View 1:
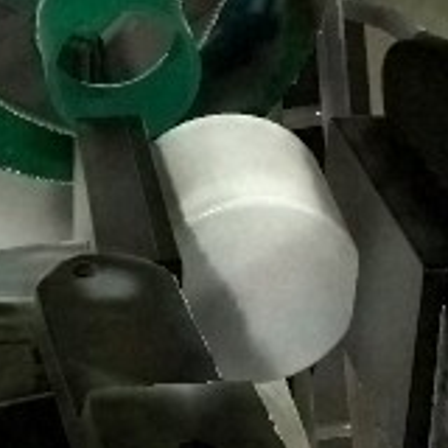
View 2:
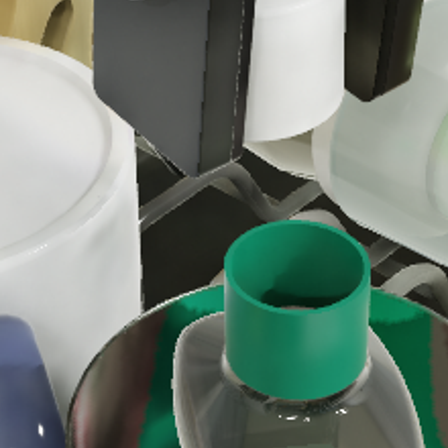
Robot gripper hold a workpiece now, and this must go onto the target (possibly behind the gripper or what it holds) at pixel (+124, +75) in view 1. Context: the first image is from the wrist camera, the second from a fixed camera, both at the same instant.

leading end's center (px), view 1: (221, 205)
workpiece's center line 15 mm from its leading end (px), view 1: (246, 280)
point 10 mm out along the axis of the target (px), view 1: (133, 109)
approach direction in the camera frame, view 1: [-0.04, -0.43, 0.90]
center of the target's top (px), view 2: (297, 265)
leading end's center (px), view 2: (250, 89)
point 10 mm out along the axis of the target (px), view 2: (298, 207)
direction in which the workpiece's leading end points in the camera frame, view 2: [0.06, 0.84, 0.53]
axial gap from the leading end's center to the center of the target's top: 31.6 mm
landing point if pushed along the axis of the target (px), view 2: (250, 282)
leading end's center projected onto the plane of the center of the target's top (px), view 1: (179, 84)

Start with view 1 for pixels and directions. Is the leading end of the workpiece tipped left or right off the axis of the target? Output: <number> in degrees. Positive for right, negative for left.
0

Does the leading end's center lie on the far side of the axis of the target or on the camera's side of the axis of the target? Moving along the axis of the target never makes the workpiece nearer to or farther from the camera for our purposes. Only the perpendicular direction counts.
far side

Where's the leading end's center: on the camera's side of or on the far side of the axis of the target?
far side

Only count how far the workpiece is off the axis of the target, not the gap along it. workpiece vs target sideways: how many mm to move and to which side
6.5 mm, left

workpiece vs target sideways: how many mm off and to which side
6.5 mm, right

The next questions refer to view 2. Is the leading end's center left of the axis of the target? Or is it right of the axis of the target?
left

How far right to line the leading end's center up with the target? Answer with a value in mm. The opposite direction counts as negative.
6.4
